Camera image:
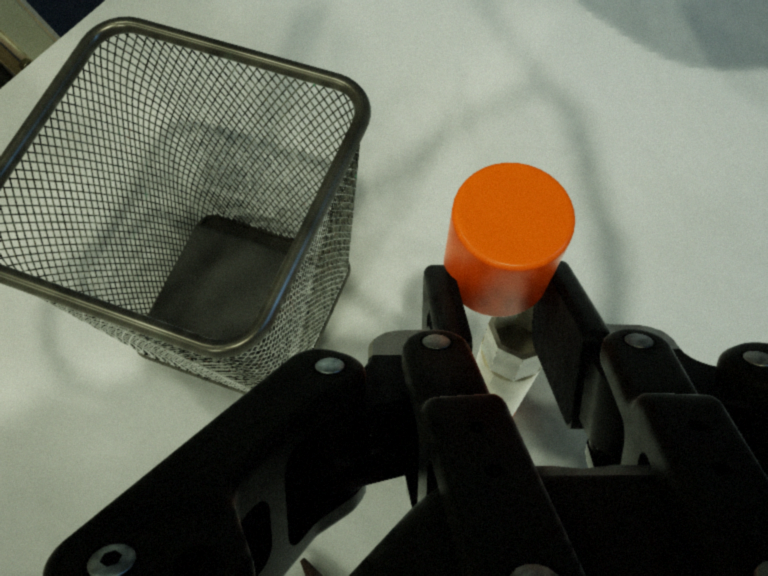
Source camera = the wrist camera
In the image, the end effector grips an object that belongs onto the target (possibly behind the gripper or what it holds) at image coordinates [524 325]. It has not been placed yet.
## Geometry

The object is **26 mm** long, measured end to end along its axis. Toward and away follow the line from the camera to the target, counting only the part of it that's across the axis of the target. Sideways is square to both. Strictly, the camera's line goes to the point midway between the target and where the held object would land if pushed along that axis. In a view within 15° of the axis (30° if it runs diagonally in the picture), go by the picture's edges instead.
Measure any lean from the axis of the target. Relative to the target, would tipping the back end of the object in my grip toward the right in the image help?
No

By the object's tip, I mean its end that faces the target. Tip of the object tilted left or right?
Left

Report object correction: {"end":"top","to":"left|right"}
{"end":"top","to":"left"}

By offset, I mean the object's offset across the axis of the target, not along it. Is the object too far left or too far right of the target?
left

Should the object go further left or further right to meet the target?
right

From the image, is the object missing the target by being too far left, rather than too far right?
Yes
